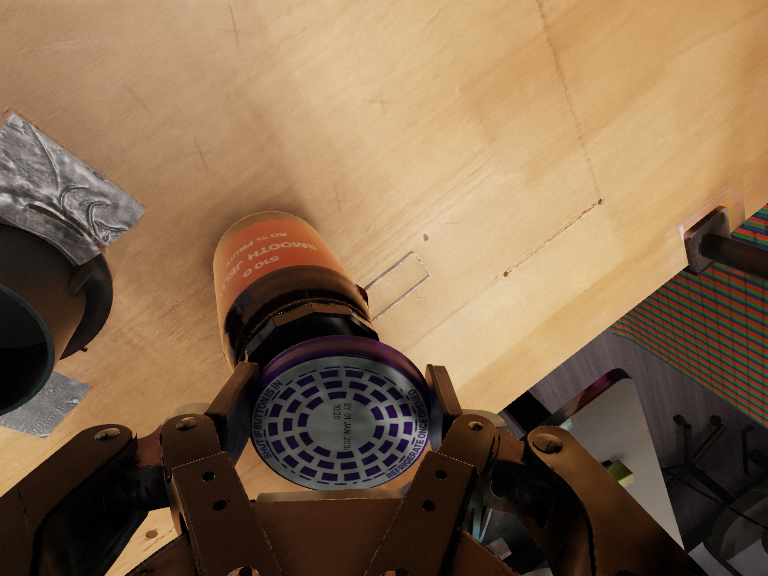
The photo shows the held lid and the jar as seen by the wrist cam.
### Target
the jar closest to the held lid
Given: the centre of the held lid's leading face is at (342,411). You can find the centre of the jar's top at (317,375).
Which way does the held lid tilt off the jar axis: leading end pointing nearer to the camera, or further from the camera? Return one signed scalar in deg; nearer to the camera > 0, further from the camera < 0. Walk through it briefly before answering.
Leading end at (342,411)
10 mm back along its center line: (341,430)
If it were straight, that would be at (350,429)
The difference has a component of 2.0 px nearer to the camera
At about 2.01 px/mm, that's 2.0 / 2.01 = 1.0 mm
Its rear end leans asin(1.0 / 10) = 6° that way, so its leading end points further from the camera
Final answer: -6

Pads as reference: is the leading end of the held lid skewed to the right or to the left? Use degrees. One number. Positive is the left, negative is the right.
0

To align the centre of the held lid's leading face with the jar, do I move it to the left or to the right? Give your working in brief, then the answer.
Leading end at (342,411), jar at (317,375)
Gap along the axis ≈ 23.9 mm
Pushed straight on, it lands at (325,373)
Its miss has a component of 8.4 px to the right
Scale that way ≈ 2.45 px/mm
Offset = 8.4 / 2.45 = 3.4 mm
Final answer: Left

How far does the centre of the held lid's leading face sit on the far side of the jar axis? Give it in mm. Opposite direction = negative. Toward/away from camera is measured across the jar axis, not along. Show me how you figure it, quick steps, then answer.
Leading end at (342,411), jar at (317,375)
Gap along the axis ≈ 23.9 mm
Pushed straight on, it lands at (325,373)
Its miss has a component of 2.0 px further from the camera
Scale that way ≈ 1.88 px/mm
Offset = 2.0 / 1.88 = 1.1 mm
Final answer: 1.1
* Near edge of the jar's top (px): (293,317)
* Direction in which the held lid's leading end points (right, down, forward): [-0.06, -0.43, 0.90]
